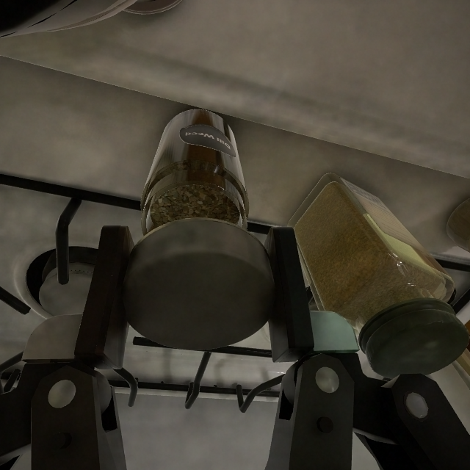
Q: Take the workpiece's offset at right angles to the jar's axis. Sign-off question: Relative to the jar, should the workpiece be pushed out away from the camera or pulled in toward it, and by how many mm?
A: In toward the camera, 2.3 mm
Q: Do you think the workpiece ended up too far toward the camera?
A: No
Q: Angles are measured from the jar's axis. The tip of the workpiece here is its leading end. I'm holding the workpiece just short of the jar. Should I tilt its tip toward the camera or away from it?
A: Away from the camera.
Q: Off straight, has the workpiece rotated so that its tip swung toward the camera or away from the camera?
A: Toward the camera
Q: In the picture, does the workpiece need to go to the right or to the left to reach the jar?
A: It needs to go to the left.
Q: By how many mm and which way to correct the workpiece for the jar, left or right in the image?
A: 2.4 mm left
